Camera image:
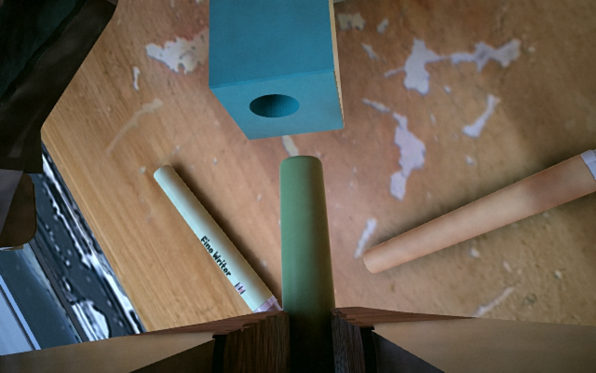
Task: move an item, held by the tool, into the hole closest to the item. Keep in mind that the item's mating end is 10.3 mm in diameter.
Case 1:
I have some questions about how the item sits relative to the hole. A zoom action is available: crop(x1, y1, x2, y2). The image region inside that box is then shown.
crop(160, 0, 450, 290)
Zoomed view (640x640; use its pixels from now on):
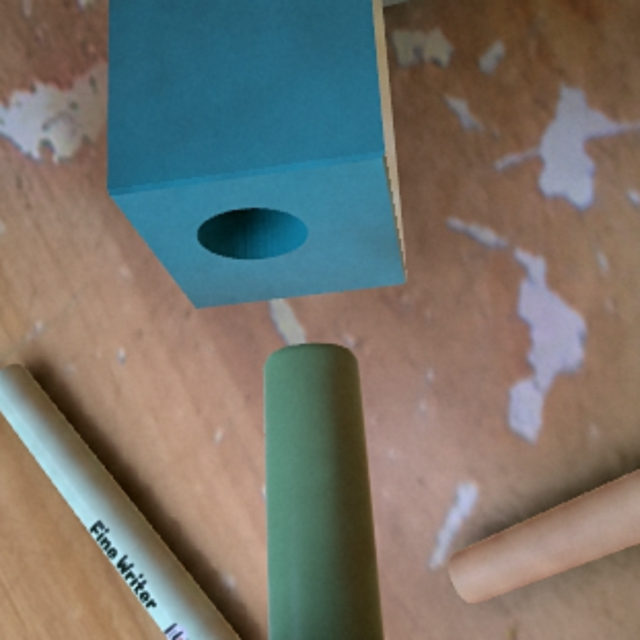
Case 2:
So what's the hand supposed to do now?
Shift the item 5.2 mm to the left and 2.1 mm away from the viewer. Then push it straight in.
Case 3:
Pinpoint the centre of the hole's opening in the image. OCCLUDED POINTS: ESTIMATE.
(252, 235)
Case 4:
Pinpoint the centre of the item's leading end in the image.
(310, 356)
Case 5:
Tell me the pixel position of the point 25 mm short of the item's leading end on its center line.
(325, 616)
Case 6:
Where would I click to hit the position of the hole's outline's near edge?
(249, 208)
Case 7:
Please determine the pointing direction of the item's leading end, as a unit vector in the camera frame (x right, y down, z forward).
[-0.05, -0.95, 0.30]
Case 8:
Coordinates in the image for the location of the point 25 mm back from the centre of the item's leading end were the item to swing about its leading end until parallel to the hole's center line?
(325, 617)
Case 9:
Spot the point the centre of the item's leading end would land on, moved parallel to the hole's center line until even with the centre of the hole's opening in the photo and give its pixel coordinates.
(303, 223)
